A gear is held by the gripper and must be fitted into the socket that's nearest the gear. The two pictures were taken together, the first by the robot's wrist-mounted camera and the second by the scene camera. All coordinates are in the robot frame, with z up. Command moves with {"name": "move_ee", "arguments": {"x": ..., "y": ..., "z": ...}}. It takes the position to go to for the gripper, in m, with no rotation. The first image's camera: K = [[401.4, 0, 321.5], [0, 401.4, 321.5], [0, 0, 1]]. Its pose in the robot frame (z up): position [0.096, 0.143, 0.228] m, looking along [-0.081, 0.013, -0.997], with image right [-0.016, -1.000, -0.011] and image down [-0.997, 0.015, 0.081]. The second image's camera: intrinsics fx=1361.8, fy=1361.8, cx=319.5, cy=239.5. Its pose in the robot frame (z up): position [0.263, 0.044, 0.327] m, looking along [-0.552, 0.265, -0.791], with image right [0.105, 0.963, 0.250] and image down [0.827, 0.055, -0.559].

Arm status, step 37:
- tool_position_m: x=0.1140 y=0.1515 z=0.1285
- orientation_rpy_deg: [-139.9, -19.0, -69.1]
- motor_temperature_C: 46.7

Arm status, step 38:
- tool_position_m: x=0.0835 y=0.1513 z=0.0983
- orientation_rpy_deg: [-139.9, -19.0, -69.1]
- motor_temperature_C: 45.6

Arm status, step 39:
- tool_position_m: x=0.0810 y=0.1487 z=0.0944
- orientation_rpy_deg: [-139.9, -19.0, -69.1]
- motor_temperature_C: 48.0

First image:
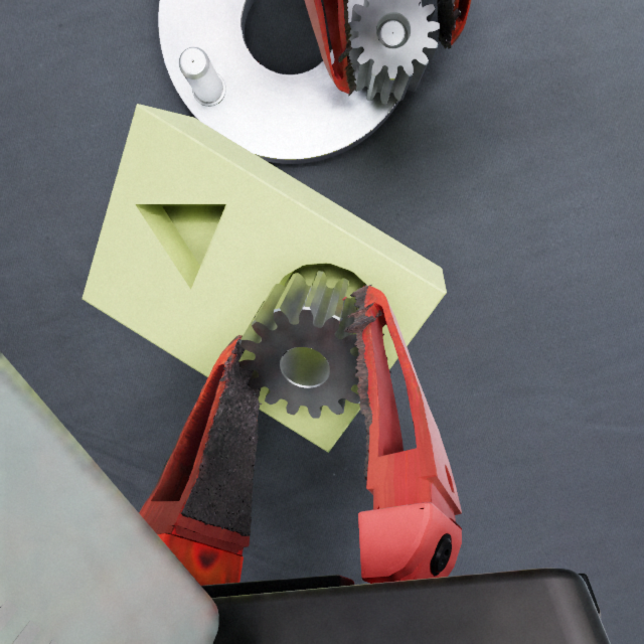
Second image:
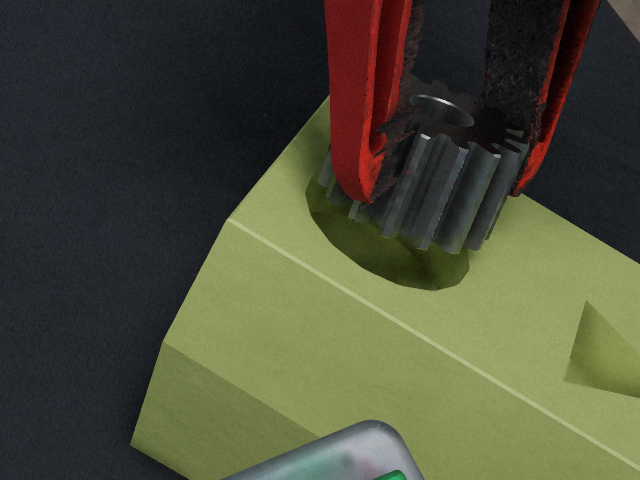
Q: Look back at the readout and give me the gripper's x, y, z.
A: x=0.0810 y=0.1487 z=0.0944
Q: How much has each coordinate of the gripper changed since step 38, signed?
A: x=-0.0025 y=-0.0026 z=-0.0039
